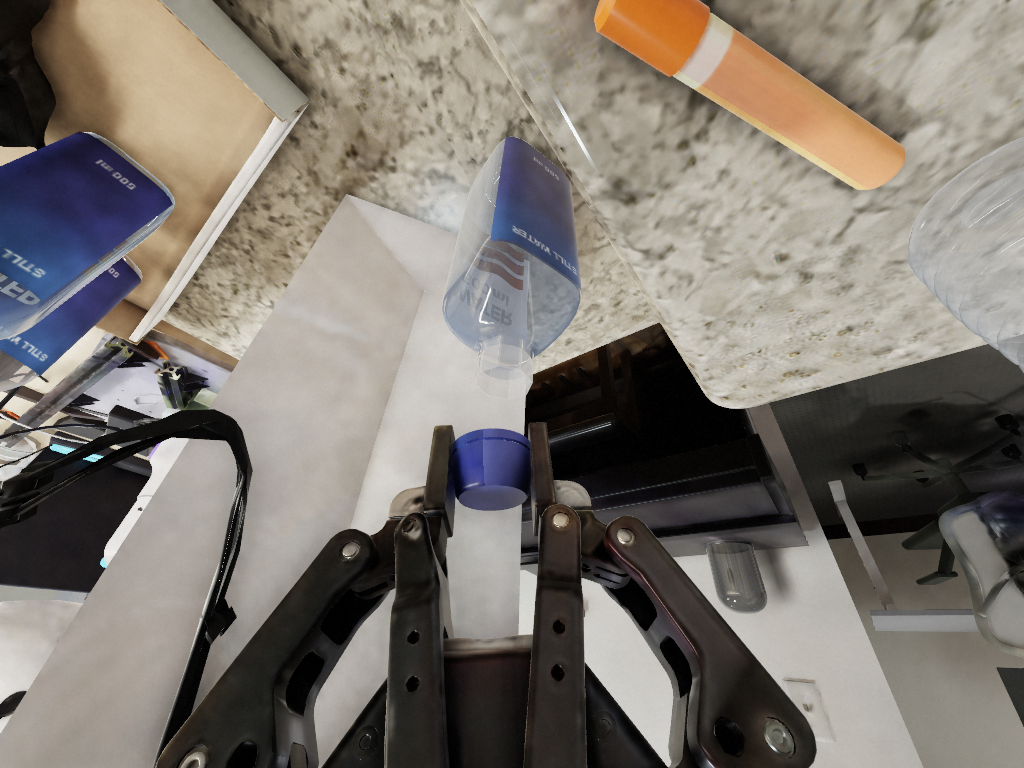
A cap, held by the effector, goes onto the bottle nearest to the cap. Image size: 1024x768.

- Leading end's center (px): [491, 446]
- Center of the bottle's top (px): [503, 383]
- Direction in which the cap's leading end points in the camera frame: [-0.05, -0.79, 0.61]
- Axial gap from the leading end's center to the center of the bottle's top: 28.9 mm
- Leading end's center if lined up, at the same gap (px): [497, 442]
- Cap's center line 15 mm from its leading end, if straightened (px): [488, 482]
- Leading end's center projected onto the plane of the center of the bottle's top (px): [498, 388]
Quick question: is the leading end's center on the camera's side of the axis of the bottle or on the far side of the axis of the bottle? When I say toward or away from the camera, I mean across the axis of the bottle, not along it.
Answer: Far side
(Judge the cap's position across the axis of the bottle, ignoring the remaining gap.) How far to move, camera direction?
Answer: 4.3 mm toward the camera.
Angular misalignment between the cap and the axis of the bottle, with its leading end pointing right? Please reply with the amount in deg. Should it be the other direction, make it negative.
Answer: -6
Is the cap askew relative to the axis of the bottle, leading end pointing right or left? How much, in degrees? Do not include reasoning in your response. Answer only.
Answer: 6° left
